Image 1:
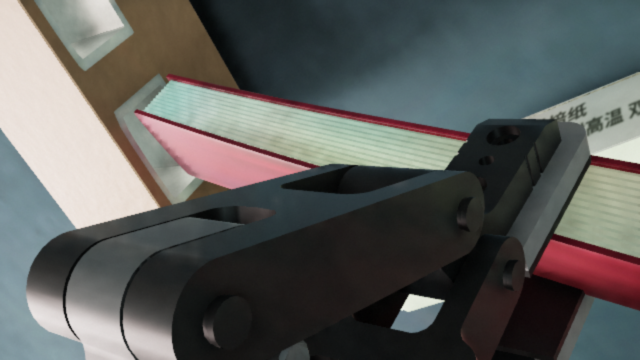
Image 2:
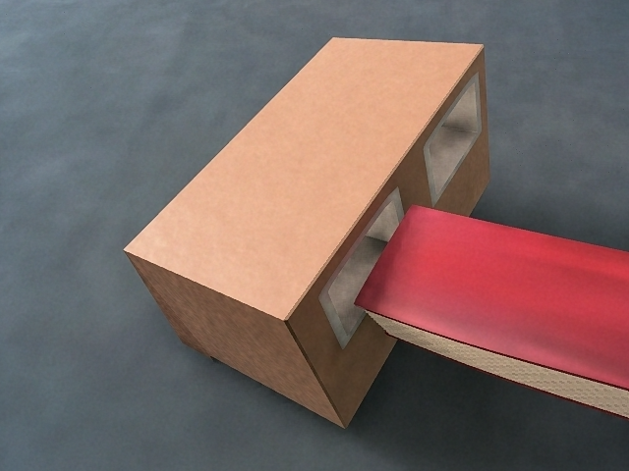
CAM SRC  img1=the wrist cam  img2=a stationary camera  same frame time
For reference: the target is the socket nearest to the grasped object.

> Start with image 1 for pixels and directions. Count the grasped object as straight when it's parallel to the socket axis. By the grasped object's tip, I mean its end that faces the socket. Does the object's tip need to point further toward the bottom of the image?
Yes

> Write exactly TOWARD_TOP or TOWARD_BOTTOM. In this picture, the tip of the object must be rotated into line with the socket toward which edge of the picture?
TOWARD_BOTTOM

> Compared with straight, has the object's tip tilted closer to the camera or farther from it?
Farther from the camera.

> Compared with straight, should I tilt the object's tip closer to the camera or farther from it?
Closer to the camera.

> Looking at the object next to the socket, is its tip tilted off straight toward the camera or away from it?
Its tip is tilted off away from the camera.

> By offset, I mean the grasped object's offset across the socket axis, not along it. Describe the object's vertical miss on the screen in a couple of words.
Too far up

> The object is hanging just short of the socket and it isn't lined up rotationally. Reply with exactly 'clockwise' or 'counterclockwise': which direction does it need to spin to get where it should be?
clockwise

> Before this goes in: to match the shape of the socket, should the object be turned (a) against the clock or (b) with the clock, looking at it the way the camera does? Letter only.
b

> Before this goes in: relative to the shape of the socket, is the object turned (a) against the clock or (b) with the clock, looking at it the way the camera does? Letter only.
a

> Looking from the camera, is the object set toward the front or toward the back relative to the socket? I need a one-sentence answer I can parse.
It is set toward the back.
